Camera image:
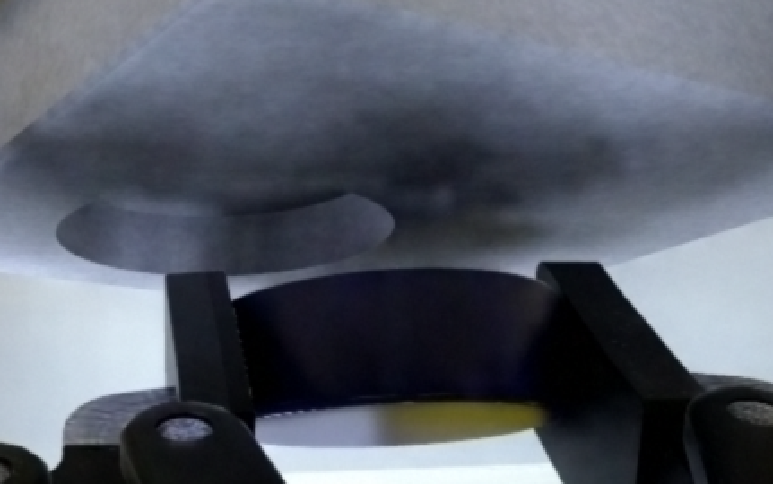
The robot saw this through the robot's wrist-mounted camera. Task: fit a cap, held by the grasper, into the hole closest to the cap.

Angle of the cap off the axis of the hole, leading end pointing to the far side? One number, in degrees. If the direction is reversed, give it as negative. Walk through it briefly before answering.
If it were straight, the cap would be seen about 77° from end-on
It's seen about 78° from end-on
Its rear end leans 78 - 77 = 1° to the far side, so its leading end points to the near side
Answer: -1

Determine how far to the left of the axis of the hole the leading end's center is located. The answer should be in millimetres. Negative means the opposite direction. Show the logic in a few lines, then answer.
Leading end at (382, 309), hole at (223, 234)
Gap along the axis ≈ 9.7 mm
Pushed straight in, it lands at (378, 231)
Its miss has a component of 154.2 px right
Scale that way ≈ 8.24 px/mm
Offset = 154.2 / 8.24 = 18.7 mm
Answer: -18.7

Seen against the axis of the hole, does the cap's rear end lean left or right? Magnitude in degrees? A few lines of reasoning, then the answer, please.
Leading end at (382, 309)
10 mm back along its center line: (389, 391)
If it were straight, that would be at (387, 391)
The difference has a component of 1.3 px right
At about 8.57 px/mm, that's 1.3 / 8.57 = 0.2 mm
Its rear end leans asin(0.2 / 10) = 1° that way, so its leading end points left
Answer: 1° right
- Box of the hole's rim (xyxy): [56, 181, 393, 276]
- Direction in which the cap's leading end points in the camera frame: [-0.03, -0.96, 0.27]
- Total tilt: 1°
